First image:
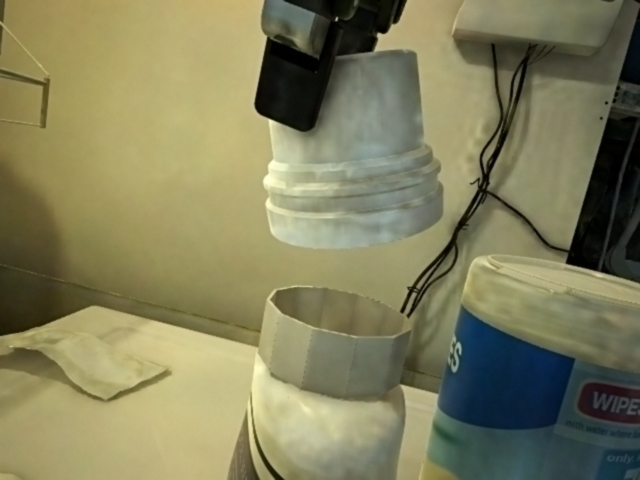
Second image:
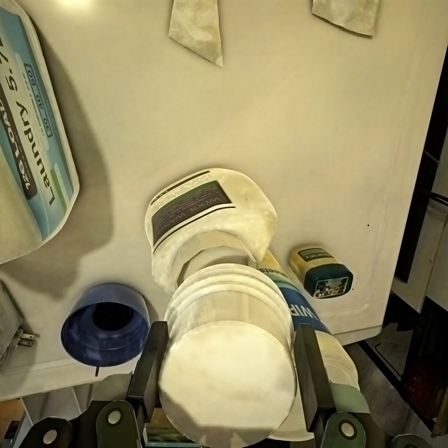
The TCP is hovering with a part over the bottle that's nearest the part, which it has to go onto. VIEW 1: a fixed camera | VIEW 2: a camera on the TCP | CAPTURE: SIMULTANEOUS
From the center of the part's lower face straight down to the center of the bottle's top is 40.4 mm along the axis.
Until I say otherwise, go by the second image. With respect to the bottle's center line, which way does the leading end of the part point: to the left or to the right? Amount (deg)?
Right, 8 deg

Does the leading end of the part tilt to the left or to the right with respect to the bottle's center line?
Right

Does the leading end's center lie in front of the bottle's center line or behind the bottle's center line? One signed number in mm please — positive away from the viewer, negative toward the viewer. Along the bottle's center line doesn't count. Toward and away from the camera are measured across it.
-1.2

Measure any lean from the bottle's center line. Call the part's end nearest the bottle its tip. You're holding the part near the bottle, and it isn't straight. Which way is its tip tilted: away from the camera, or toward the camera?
away

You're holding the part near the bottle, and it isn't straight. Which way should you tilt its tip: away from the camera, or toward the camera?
toward

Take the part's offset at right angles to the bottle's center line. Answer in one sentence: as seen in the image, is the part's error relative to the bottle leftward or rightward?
Its error is leftward.

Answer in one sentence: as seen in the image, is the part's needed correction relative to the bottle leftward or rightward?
Its needed correction is rightward.
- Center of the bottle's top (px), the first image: [339, 307]
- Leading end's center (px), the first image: [354, 219]
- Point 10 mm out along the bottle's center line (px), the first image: [343, 286]
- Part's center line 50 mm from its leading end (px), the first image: [341, 97]
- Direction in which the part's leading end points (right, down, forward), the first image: [0.12, 0.94, 0.32]
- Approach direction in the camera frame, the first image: [-0.18, 0.97, 0.16]
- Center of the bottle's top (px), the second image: [218, 283]
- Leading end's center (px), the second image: [227, 319]
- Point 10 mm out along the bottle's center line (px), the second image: [221, 290]
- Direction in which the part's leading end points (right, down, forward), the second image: [0.01, -0.14, 0.99]
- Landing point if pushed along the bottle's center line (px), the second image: [214, 282]
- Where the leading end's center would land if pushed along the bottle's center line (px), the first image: [336, 309]

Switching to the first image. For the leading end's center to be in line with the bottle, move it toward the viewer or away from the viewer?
Away
